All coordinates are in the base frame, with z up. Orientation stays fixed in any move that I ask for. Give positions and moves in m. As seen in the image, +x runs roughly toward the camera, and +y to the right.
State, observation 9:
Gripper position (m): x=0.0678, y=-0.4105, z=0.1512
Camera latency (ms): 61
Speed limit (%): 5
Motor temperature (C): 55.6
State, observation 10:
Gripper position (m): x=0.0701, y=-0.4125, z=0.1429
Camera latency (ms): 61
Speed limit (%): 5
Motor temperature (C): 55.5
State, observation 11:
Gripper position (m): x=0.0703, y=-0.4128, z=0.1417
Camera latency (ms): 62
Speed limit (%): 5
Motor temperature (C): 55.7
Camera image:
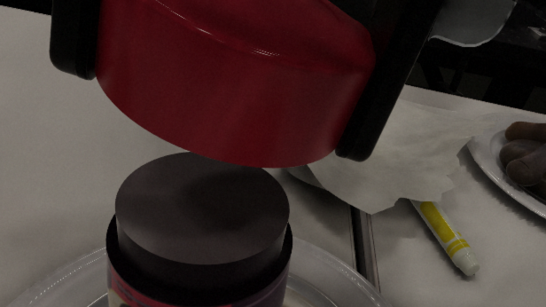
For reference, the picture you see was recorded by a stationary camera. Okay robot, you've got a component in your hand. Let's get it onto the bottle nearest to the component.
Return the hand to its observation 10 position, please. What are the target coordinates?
x=0.0701, y=-0.4125, z=0.1429
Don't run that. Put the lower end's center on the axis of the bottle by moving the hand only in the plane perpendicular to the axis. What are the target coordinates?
x=0.0684, y=-0.4159, z=0.1417
